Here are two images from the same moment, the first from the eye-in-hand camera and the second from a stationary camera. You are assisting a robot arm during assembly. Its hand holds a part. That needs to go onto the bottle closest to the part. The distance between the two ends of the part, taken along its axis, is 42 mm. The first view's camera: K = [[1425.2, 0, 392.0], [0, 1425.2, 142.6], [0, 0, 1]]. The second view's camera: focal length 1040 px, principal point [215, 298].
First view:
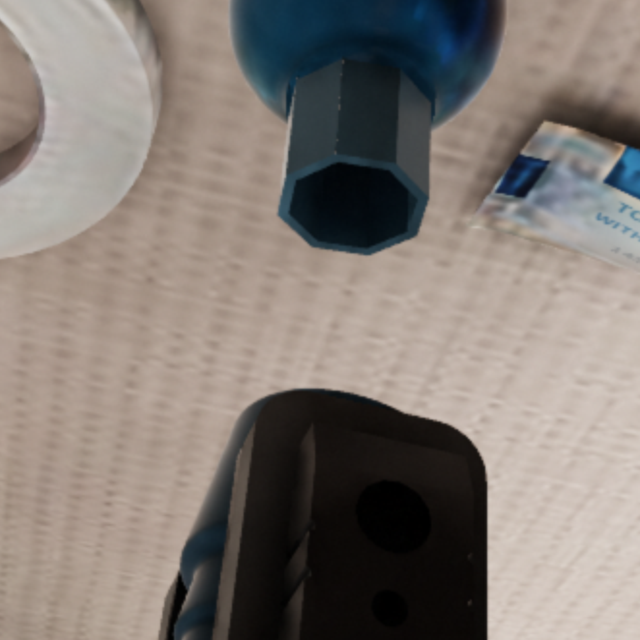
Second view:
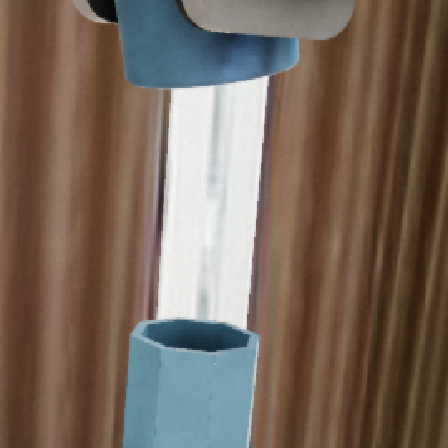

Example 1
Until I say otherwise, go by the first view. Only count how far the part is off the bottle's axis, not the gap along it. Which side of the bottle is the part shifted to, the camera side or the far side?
The camera side, 2 mm.
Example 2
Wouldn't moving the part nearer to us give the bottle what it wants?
No
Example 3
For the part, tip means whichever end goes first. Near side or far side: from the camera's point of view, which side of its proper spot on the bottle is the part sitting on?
Near side
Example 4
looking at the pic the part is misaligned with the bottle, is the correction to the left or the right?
to the left
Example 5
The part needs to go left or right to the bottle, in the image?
Left
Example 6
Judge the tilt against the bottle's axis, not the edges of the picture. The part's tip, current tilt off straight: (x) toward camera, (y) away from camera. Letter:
y
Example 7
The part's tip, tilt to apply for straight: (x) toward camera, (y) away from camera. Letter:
x
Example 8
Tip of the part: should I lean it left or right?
Left.
